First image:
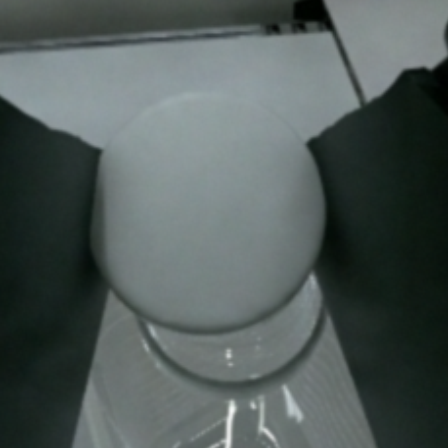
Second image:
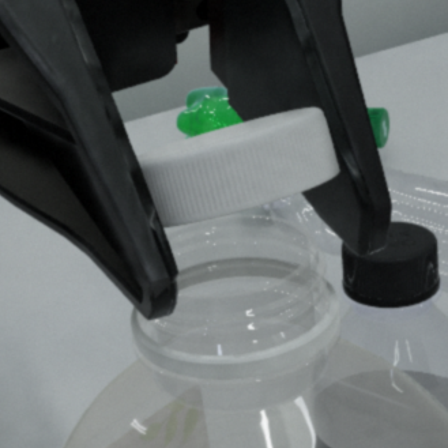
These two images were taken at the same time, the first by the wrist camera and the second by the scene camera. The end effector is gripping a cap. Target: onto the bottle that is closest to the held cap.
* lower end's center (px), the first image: (206, 215)
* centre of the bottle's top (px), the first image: (227, 246)
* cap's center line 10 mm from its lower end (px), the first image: (205, 199)
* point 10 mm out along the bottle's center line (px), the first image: (226, 216)
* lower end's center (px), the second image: (235, 198)
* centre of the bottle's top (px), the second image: (224, 252)
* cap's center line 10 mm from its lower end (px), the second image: (221, 147)
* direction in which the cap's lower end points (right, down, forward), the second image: [0.29, 0.95, 0.13]
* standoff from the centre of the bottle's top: 11 mm
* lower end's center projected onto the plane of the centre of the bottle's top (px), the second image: (241, 248)
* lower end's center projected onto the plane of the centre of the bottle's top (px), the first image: (209, 247)
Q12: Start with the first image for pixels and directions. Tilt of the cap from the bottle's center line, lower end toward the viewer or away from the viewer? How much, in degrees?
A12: away, 18°
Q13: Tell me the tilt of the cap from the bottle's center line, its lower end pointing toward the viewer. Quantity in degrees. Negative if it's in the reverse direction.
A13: -18
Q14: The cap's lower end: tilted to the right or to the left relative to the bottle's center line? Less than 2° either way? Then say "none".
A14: none
